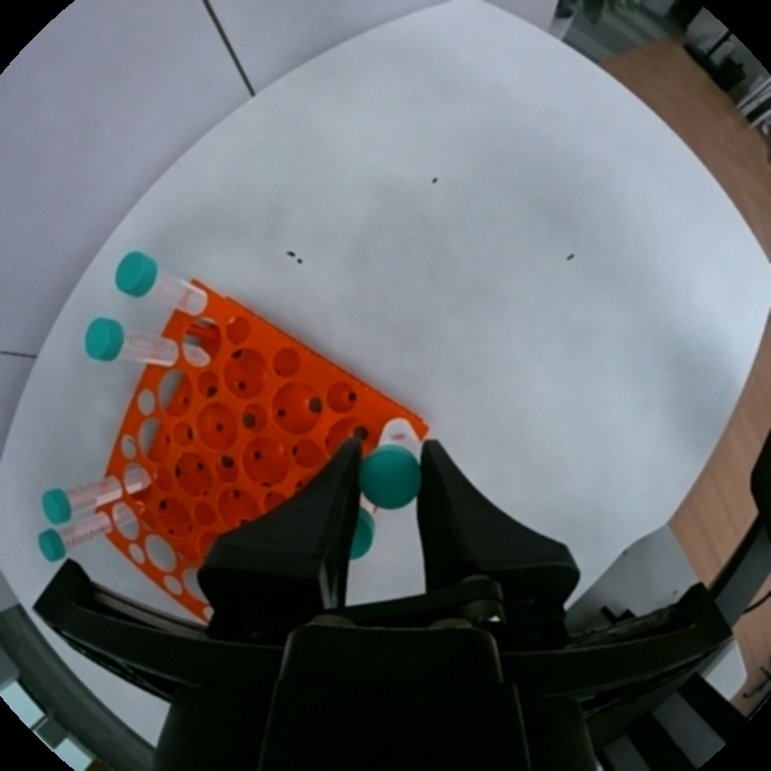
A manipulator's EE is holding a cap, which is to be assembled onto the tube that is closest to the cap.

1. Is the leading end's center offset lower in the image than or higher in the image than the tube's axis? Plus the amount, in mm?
6.4 mm lower
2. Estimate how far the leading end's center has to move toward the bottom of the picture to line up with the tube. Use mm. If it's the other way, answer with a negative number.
-6.4
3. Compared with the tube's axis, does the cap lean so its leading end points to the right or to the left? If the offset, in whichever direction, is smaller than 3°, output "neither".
neither
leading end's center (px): [390, 473]
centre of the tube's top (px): [400, 456]
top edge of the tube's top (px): [400, 432]
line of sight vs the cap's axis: 12°
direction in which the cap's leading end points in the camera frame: [0.01, 0.04, 1.00]
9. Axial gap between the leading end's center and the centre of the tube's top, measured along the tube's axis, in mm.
Can't tell exactly from nearly end-on: about 0 to 6 mm. A side view would settle it.
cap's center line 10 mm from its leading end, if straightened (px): [389, 481]
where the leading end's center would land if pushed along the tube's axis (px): [390, 473]
